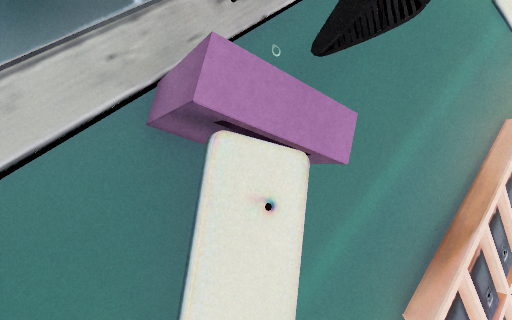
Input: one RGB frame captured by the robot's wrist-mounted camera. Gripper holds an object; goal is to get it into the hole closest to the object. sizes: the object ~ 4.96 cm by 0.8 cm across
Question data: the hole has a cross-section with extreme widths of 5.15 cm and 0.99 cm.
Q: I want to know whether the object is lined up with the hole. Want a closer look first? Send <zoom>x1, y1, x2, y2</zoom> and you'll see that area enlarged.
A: <zoom>70, 10, 380, 320</zoom>
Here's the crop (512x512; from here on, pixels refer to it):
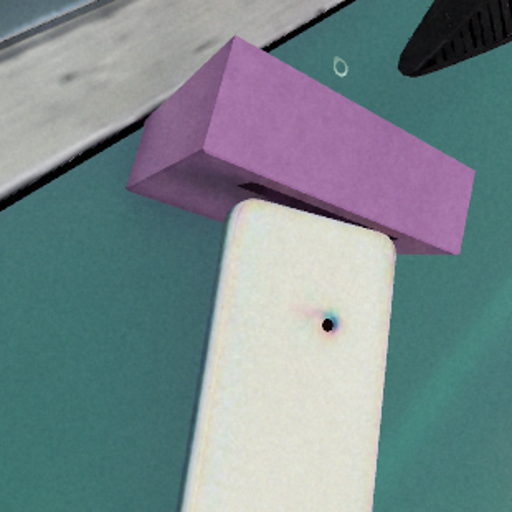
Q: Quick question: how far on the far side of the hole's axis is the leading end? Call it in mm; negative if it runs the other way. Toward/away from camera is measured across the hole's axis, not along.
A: -7.6
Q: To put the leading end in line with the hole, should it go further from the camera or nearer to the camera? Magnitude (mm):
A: further, 7.6 mm
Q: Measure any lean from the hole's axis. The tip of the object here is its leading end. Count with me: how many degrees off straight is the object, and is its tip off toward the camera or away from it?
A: 2.2 degrees, away from the camera.
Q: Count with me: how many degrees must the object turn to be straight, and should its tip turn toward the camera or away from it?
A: 2.2 degrees, toward the camera.
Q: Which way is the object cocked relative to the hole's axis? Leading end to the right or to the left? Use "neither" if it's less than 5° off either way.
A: left
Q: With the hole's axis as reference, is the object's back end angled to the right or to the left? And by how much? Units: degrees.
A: right, 6.0°
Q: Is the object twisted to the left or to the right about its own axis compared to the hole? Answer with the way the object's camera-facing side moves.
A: left
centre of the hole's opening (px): [324, 214]
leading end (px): [319, 218]
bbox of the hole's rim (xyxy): [236, 181, 401, 240]
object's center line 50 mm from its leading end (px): [294, 412]
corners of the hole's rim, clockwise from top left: [236, 185], [253, 181], [401, 240], [379, 240]
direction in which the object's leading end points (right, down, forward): [0.13, -0.97, 0.18]
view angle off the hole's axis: 77.2°
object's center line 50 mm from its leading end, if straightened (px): [274, 407]
